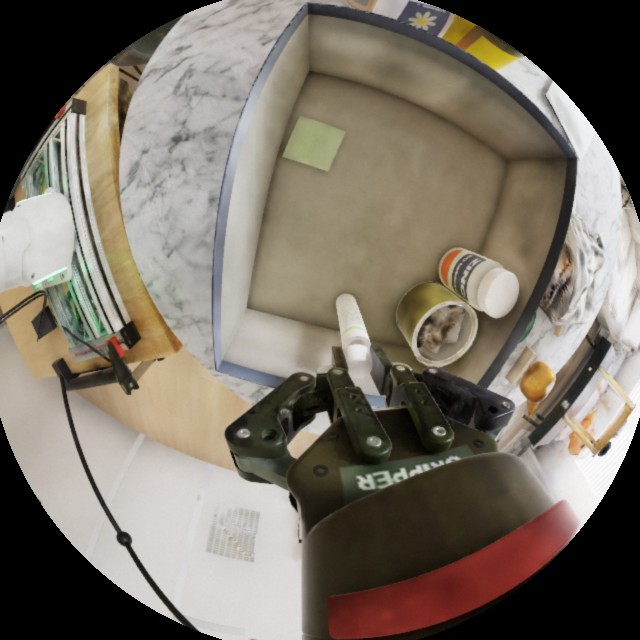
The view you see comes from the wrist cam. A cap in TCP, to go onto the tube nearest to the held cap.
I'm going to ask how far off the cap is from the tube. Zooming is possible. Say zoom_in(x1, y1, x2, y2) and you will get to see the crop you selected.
zoom_in(300, 300, 400, 400)
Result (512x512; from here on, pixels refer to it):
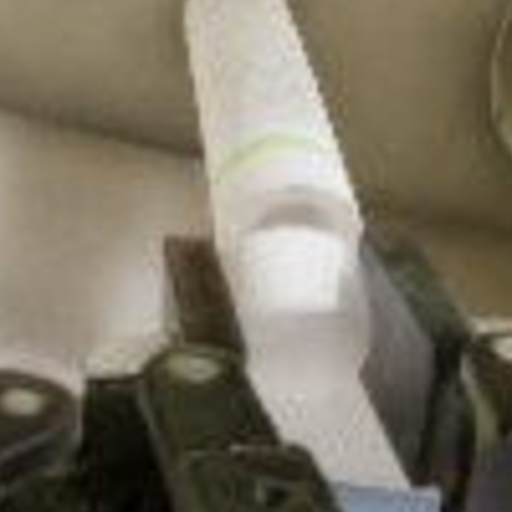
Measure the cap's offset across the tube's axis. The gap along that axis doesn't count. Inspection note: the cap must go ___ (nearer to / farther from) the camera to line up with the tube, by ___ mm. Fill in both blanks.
Farther from, 5 mm
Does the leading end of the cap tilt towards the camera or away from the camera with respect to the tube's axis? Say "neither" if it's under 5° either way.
Towards
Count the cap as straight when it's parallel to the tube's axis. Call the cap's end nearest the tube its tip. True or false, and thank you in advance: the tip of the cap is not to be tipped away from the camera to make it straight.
False
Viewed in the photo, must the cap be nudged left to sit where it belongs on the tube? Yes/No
No
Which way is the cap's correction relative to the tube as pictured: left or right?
Right
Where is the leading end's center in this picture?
(280, 282)
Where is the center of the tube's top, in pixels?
(292, 244)
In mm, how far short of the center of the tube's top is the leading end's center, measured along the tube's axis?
15 mm
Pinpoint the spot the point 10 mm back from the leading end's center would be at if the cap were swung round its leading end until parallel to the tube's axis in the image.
(289, 323)
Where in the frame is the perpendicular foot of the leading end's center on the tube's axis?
(305, 300)
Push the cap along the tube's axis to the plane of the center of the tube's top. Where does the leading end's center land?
(267, 226)
